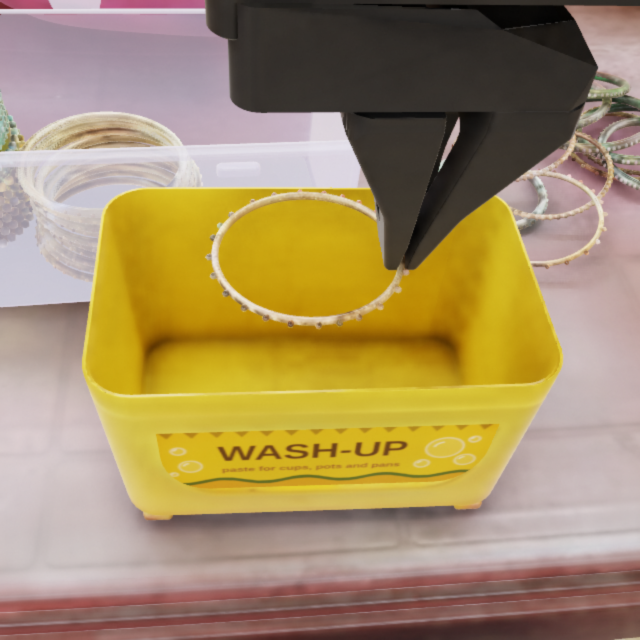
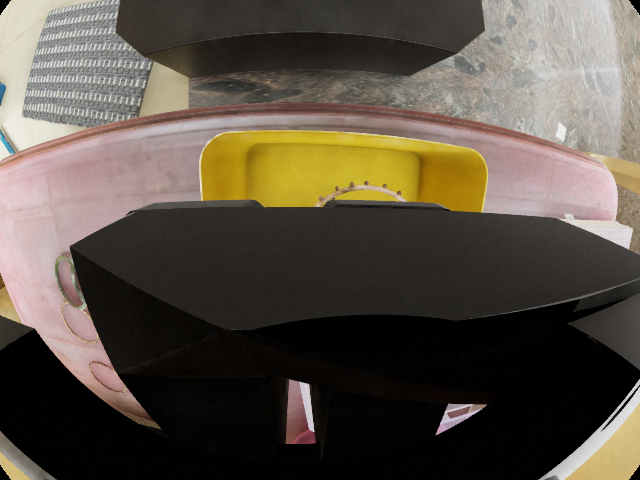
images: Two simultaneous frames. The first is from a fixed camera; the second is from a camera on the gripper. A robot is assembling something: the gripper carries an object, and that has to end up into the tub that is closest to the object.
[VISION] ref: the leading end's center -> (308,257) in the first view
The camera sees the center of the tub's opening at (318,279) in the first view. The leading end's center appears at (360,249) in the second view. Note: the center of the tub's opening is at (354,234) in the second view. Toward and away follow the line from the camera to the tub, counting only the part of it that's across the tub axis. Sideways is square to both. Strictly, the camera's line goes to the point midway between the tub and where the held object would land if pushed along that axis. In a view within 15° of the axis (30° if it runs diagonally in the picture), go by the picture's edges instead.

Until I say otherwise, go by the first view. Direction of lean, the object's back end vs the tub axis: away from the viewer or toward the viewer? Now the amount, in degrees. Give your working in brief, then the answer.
Leading end at (308,257)
10 mm back along its center line: (309,230)
If it were straight, that would be at (309,230)
The difference has a component of 0.4 px away from the viewer
At about 2.39 px/mm, that's 0.4 / 2.39 = 0.2 mm
Its back end leans asin(0.2 / 10) = 1° that way, so its leading end points toward the viewer
Answer: away, 1°
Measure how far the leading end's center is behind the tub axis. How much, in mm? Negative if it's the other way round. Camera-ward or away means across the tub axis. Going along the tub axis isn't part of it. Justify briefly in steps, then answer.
The first view: leading end at (308,257), tub at (318,279)
The second view: leading end at (360,249), tub at (354,234)
Let g be the gap along the axis, d the offset away from the first view's camera, and s the offset to the right in the first view
s ≈ -3.3 mm
In the first view it looks 6.2 mm out along the axis: 0.71 g + 0.7 d + 0.01 s = 6.2
In the second view it looks -0.6 mm across the axis (right is positive): -0.62 d - 0.79 s = -0.6
Solving: g = 3.7 mm, d = 5.2 mm
Answer: 5.2
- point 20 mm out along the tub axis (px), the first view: (322,226)
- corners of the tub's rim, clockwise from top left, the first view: (110,191), (500,189), (568,385), (79,398)
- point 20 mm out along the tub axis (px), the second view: (364,253)
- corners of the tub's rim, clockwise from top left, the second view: (202,135), (489,155), (456,305), (218,310)
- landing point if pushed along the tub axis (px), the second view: (359,246)
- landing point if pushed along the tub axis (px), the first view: (307,266)
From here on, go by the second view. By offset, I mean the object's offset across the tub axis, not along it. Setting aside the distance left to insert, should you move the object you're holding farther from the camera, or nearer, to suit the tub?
Nearer
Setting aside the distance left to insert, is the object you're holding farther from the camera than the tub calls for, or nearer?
Farther
